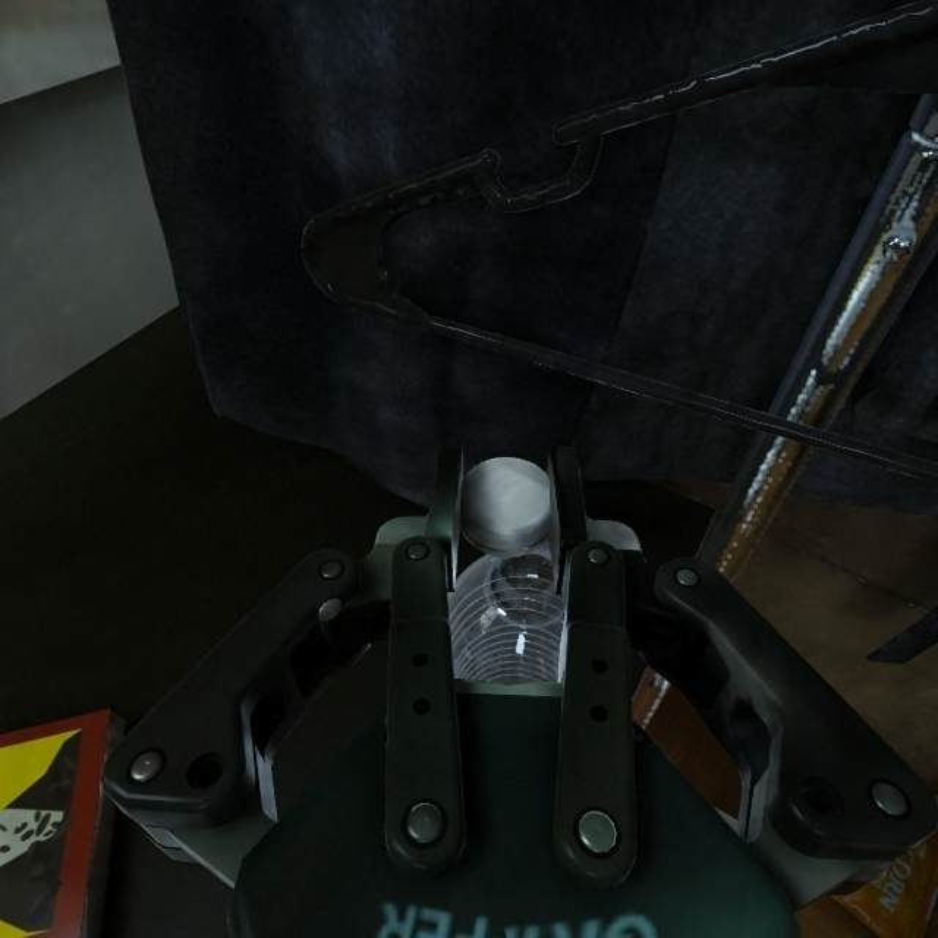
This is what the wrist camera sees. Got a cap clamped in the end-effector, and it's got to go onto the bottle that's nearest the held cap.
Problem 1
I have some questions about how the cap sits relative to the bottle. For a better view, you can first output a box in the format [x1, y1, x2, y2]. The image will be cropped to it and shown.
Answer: [420, 460, 610, 650]
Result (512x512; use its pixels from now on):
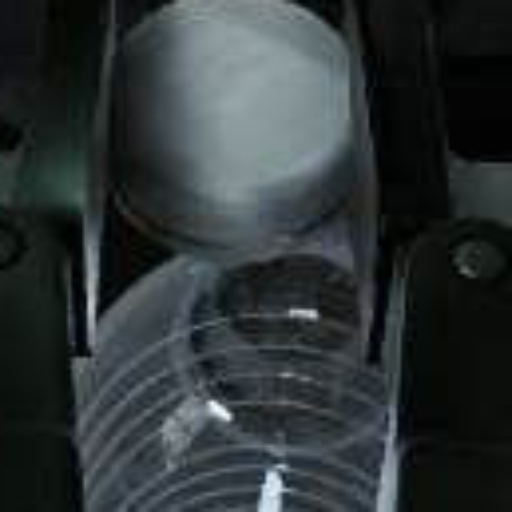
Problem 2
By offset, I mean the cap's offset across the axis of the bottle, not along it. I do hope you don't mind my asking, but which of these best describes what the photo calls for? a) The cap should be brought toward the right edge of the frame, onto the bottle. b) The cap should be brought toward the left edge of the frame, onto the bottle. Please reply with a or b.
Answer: a
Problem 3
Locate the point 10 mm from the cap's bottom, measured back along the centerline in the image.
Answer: [233, 97]
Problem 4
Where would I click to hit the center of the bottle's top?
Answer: [299, 286]
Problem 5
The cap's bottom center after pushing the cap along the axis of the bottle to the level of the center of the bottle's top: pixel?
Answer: [229, 235]
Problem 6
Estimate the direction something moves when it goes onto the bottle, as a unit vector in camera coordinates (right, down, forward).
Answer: [0.03, 0.65, 0.76]
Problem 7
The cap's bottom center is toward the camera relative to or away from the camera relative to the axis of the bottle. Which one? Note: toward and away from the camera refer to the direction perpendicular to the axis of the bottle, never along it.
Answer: away
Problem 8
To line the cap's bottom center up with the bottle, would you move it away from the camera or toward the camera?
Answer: toward
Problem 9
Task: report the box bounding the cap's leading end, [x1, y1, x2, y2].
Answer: [102, 53, 362, 264]
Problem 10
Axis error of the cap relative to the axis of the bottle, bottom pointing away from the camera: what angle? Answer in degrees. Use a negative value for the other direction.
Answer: 0
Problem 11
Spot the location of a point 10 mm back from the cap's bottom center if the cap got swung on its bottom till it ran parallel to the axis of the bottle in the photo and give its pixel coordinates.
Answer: [233, 97]
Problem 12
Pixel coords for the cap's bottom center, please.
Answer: [231, 153]
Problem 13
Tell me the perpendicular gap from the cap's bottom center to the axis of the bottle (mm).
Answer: 10.4
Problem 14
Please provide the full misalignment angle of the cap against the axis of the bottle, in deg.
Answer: 0
